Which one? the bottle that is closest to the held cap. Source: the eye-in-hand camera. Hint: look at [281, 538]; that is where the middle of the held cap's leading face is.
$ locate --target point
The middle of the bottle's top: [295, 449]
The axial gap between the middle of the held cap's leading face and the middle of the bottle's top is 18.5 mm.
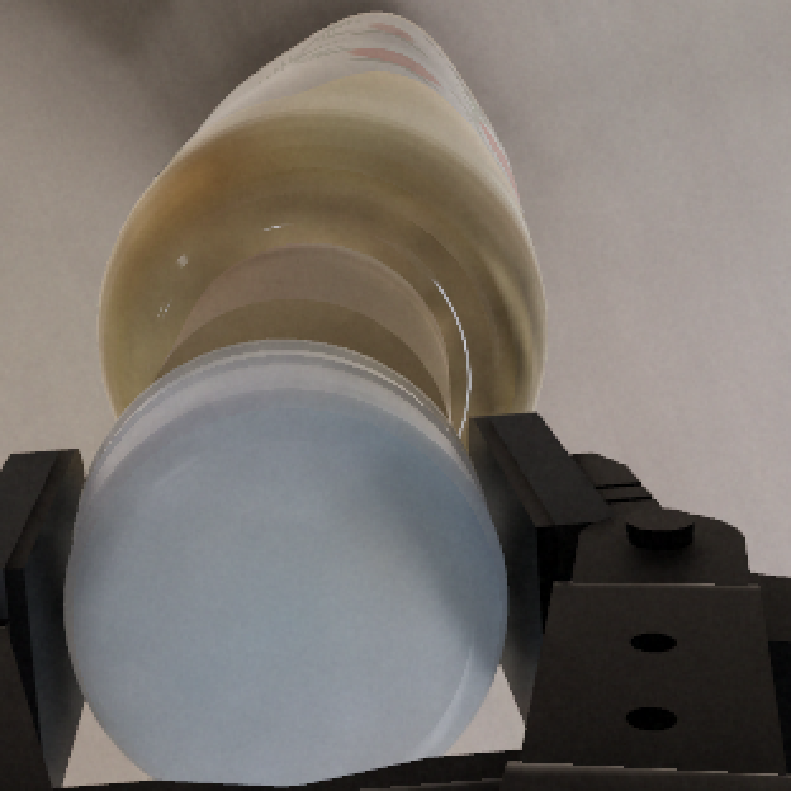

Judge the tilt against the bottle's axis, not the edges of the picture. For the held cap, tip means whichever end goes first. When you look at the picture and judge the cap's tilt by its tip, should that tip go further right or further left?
The tip should go further right.
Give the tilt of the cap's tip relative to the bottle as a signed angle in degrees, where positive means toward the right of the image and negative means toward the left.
-5°
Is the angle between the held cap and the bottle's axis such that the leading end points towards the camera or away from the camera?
Away
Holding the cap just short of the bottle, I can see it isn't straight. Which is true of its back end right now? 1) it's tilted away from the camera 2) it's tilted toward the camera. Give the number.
2
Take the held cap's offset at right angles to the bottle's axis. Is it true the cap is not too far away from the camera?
No
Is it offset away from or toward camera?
Away
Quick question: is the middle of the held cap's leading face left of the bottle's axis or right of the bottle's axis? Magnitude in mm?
Right, 0.6 mm
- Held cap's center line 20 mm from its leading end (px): [287, 616]
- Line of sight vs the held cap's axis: 19 deg
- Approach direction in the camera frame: [0.08, -0.21, 0.97]
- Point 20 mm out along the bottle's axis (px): [279, 523]
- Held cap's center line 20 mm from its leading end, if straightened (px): [261, 634]
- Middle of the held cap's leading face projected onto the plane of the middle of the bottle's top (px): [296, 468]
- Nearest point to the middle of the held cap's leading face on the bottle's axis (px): [280, 517]
